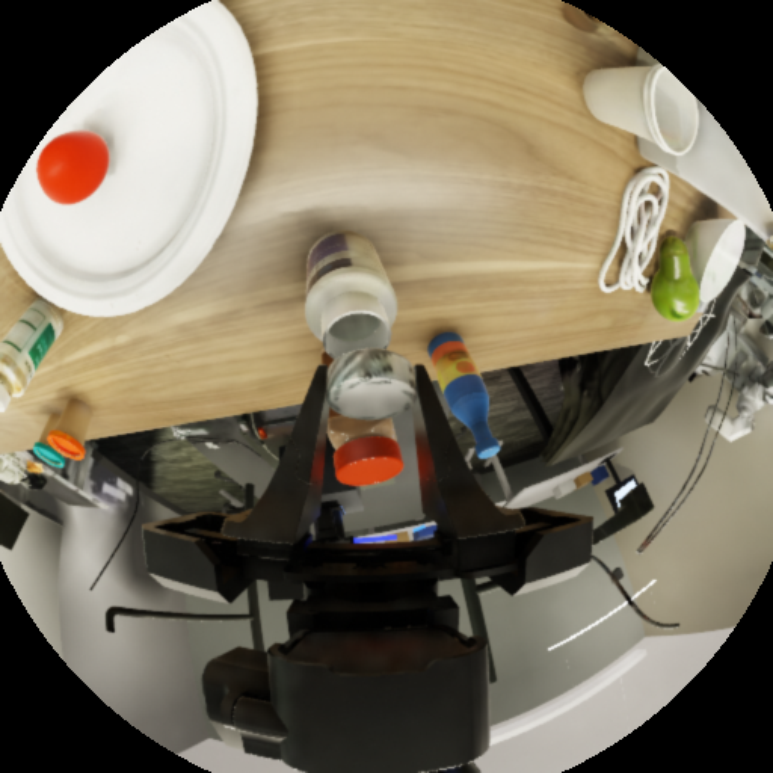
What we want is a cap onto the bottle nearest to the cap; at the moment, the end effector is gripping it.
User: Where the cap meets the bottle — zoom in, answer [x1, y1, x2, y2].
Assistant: [290, 270, 470, 450]
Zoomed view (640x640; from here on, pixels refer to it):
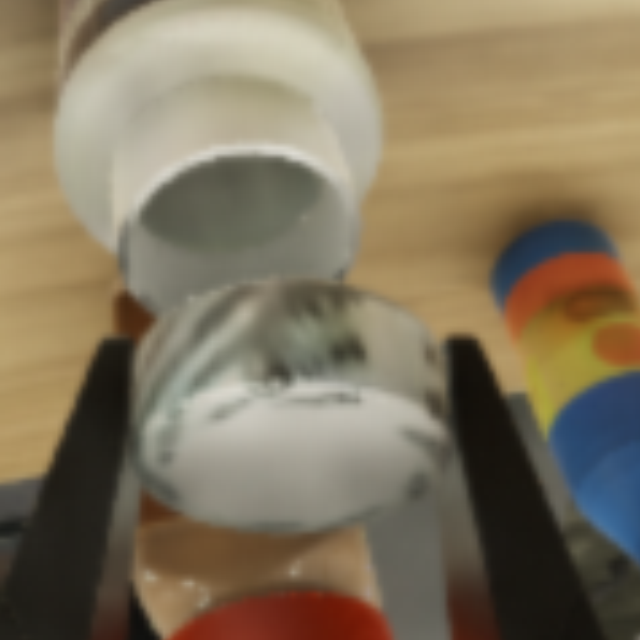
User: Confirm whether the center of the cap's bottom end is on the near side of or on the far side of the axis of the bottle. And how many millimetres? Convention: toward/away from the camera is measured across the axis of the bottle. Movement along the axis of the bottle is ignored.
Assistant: far side, 14.2 mm
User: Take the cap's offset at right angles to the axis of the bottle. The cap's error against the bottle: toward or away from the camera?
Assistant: Away
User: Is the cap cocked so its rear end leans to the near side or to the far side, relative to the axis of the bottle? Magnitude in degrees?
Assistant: far side, 9 deg
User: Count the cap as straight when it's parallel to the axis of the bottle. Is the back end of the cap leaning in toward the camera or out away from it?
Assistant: away
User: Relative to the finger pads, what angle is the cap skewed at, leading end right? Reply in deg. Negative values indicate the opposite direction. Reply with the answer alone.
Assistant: 0
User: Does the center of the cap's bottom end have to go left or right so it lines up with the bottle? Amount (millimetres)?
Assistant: left, 2.7 mm
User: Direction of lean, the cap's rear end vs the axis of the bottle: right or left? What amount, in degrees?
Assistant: left, 9 deg
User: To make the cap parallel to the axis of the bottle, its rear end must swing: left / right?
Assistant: right
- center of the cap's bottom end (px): [287, 359]
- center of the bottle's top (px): [241, 246]
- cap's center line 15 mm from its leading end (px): [290, 463]
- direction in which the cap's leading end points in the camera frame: [-0.05, -0.87, 0.50]
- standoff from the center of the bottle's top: 7.2 mm
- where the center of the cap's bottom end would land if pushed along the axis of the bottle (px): [278, 321]
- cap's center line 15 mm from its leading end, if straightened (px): [307, 450]
